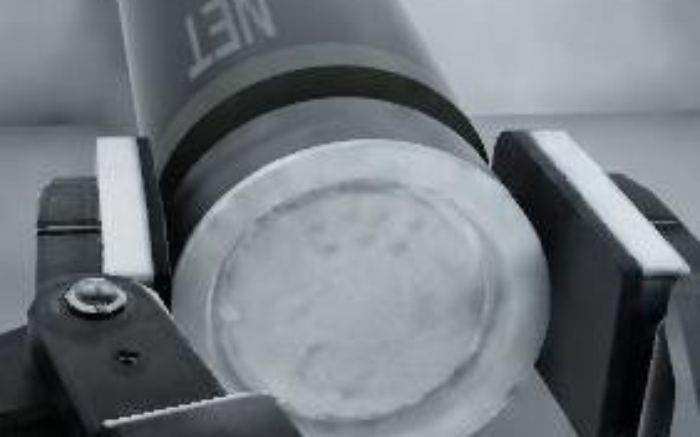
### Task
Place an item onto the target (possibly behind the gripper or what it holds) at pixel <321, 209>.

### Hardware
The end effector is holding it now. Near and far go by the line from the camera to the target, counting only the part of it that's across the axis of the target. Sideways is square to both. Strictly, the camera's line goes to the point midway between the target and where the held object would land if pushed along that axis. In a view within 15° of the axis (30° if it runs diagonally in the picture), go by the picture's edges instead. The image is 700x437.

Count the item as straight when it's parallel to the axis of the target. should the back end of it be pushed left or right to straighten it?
left

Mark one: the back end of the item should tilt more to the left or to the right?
left

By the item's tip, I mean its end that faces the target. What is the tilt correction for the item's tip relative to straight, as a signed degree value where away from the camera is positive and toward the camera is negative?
-9°

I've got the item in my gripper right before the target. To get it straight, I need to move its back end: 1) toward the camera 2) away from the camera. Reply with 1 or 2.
2

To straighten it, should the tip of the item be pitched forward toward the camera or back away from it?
The tip should be pitched forward toward the camera.
